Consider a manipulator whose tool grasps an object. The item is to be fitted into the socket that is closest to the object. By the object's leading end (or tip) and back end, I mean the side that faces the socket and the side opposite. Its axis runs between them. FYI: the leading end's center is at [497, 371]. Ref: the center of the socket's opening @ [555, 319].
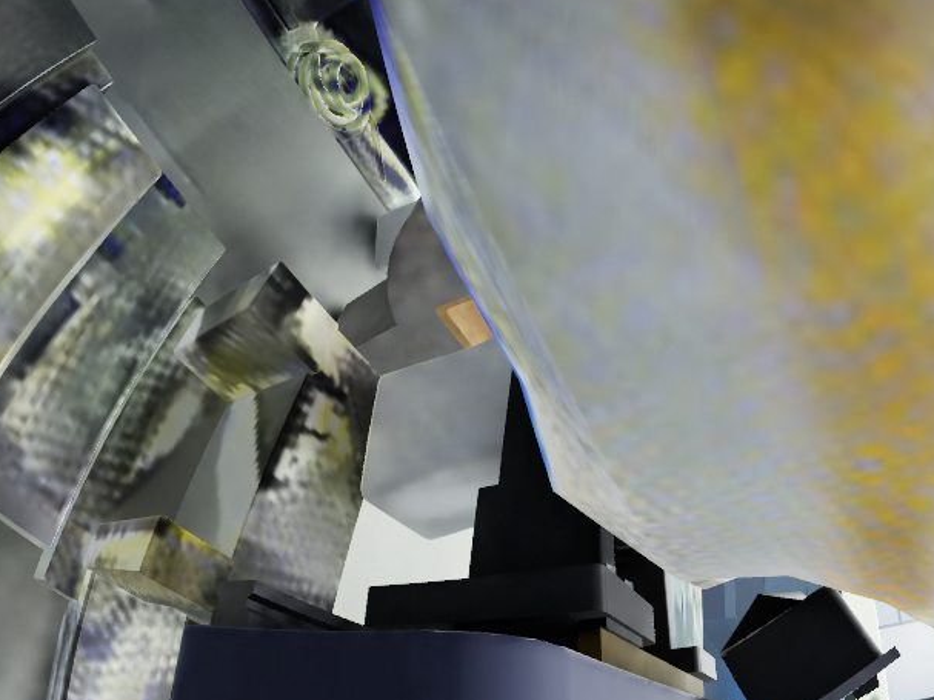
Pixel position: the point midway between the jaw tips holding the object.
[583, 391]
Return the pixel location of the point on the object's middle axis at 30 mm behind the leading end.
[496, 460]
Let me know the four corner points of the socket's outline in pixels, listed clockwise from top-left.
[443, 309], [633, 247], [670, 331], [496, 375]
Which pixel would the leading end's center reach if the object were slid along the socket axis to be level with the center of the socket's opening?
[511, 317]
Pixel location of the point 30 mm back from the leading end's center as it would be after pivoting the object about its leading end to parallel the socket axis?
[477, 458]
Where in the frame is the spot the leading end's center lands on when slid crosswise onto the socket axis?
[546, 372]
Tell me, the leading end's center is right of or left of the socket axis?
left
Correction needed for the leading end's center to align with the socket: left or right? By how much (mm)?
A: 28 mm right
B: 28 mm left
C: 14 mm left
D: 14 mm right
D
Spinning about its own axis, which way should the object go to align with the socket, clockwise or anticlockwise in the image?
It should go anticlockwise.
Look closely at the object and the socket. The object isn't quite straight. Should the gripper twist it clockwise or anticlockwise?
anticlockwise
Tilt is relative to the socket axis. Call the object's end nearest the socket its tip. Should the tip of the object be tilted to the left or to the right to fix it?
The tip should be tilted to the right.
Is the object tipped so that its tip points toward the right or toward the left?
Its tip points toward the left.
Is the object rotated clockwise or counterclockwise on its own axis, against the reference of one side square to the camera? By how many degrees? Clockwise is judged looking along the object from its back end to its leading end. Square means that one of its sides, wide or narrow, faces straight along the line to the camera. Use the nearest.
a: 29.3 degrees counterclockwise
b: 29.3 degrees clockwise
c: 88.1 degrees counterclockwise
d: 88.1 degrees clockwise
a
